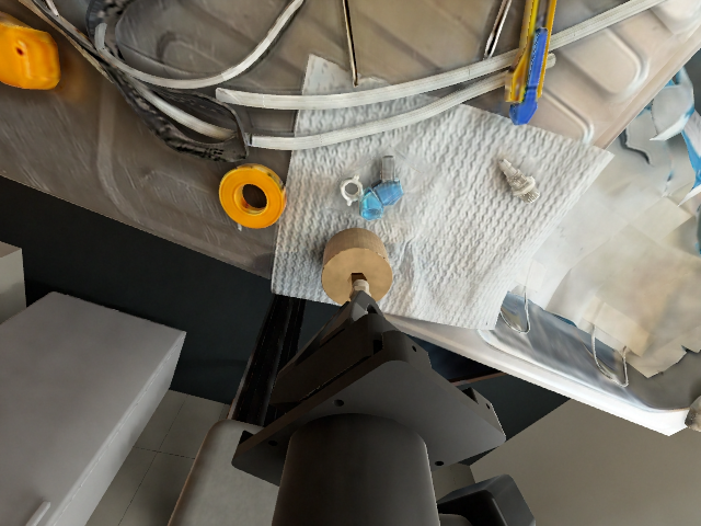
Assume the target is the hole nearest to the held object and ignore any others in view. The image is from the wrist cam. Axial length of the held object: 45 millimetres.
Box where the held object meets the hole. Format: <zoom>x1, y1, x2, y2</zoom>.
<zoom>310, 210, 420, 320</zoom>
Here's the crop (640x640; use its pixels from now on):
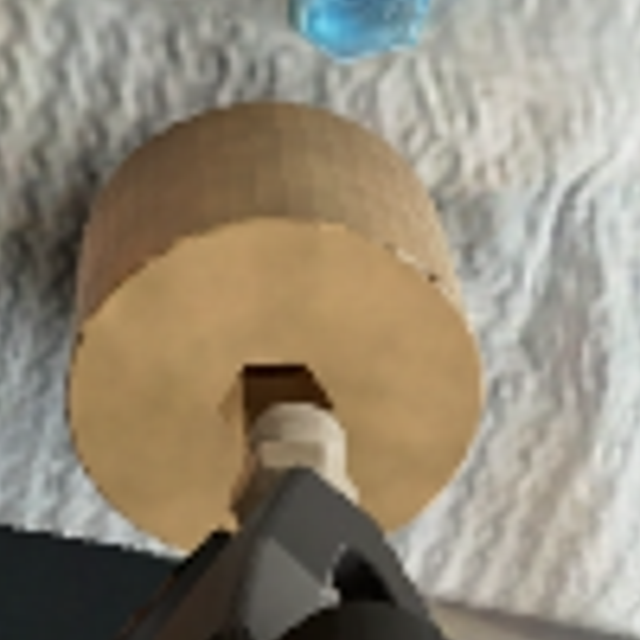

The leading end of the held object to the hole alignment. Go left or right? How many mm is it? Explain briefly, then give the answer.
Leading end at (296, 441), hole at (275, 407)
Gap along the axis ≈ 16.9 mm
Pushed straight in, it lands at (289, 375)
Its miss has a component of 17.2 px right
Scale that way ≈ 6.72 px/mm
Offset = 17.2 / 6.72 = 2.6 mm
=> 2.6 mm left

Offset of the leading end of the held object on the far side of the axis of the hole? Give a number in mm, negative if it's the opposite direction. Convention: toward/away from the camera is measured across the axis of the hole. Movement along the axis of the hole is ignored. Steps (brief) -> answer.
Leading end at (296, 441), hole at (275, 407)
Gap along the axis ≈ 16.9 mm
Pushed straight in, it lands at (289, 375)
Its miss has a component of 30.2 px towards the camera
Scale that way ≈ 5.6 px/mm
Offset = 30.2 / 5.6 = 5.4 mm
=> -5.4
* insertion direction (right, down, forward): [-0.03, -0.51, 0.86]
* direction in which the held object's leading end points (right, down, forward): [0.07, -0.46, 0.88]
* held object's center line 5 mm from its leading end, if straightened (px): (299, 463)
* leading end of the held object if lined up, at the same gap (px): (281, 474)
